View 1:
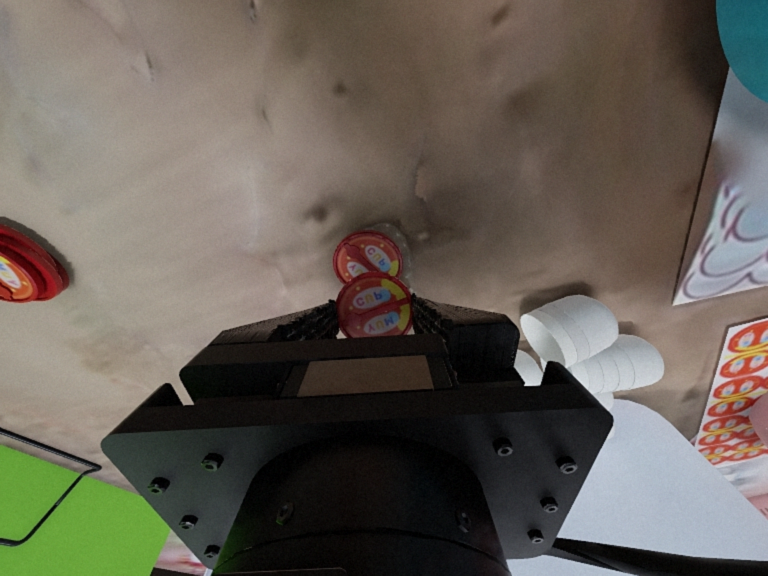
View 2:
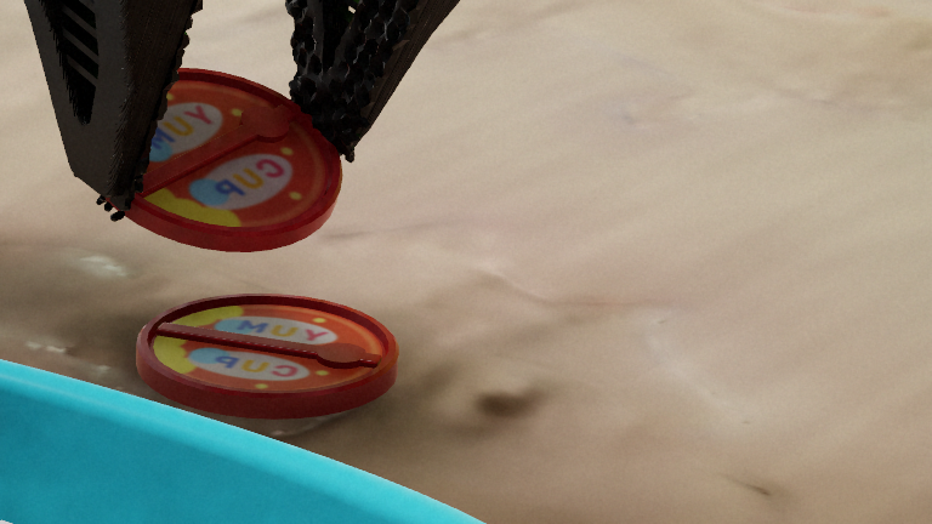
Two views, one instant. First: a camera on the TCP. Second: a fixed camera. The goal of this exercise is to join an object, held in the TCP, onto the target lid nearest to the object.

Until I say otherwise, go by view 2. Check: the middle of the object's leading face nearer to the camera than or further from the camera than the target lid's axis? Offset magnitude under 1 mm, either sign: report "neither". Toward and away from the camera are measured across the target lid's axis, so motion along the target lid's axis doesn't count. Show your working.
View 2: leading end at [209, 165], target lid at [268, 341]
View 1: leading end at [375, 310], target lid at [368, 266]
Let g be the gap along the axis, d the offset away from view 2's camera, and s the offset to the right in view 2
s ≈ -12.1 mm
In view 2 it looks 33.0 mm out along the axis: 0.92 g + 0.39 d = 33.0
In view 1 it looks 27.5 mm out along the axis: 0.48 g + 0.81 d - 0.34 s = 27.5
Solving: g = 31.6 mm, d = 10.2 mm
So: further

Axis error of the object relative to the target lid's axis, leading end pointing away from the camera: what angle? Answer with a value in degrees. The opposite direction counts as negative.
+18

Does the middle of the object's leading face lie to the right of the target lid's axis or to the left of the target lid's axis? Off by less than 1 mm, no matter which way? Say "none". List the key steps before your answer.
Leading end at [209, 165], target lid at [268, 341]
Gap along the axis ≈ 31.6 mm
Pushed straight on, it lands at [205, 318]
Its miss has a component of 63.3 px to the left
Scale that way ≈ 5.23 px/mm
Offset = 63.3 / 5.23 = 12.1 mm
So: left

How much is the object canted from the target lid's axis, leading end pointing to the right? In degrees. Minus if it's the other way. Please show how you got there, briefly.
Leading end at [209, 165]
10 mm back along its center line: [220, 124]
If it were straight, that would be at [211, 115]
The difference has a component of 10.0 px to the right
At about 5.34 px/mm, that's 10.0 / 5.34 = 1.9 mm
Its rear end leans asin(1.9 / 10) = 11° that way, so its leading end points to the left
So: -11
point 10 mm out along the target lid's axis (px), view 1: [367, 273]
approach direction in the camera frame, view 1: [-0.01, -0.55, 0.83]
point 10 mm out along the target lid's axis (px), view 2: [270, 292]
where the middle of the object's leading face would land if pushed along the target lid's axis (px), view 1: [376, 283]

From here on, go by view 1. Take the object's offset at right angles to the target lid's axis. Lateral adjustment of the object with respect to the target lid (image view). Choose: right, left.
Left

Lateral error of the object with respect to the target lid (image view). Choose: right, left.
Right
